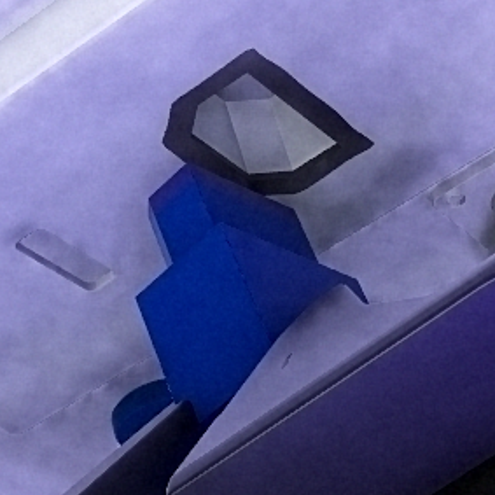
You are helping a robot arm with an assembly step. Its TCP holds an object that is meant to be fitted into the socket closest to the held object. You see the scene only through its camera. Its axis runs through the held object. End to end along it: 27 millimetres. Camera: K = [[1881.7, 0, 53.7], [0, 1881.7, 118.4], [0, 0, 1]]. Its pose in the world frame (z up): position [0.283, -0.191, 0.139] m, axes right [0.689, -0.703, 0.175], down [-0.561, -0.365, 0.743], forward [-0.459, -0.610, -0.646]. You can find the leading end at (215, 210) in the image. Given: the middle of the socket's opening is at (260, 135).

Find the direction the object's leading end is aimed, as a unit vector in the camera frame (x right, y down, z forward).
[-0.26, -0.71, 0.66]

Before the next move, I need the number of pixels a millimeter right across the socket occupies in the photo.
9.5

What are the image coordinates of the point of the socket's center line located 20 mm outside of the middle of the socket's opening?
(309, 286)

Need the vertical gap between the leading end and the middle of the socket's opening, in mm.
9 mm

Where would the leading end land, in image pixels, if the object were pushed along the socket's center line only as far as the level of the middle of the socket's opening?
(195, 142)

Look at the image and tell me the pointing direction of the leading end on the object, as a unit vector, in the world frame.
[-0.08, 0.04, -1.00]

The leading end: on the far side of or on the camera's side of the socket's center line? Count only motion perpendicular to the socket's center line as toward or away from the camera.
camera's side

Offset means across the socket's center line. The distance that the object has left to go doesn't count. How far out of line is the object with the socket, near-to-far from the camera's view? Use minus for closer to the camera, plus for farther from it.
-2 mm

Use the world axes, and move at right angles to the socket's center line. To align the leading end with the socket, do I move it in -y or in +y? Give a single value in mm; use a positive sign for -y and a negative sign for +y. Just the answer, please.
5

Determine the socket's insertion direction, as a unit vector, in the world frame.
[0.00, 0.00, -1.00]

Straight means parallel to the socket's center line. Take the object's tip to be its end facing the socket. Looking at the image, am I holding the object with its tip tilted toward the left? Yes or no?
Yes
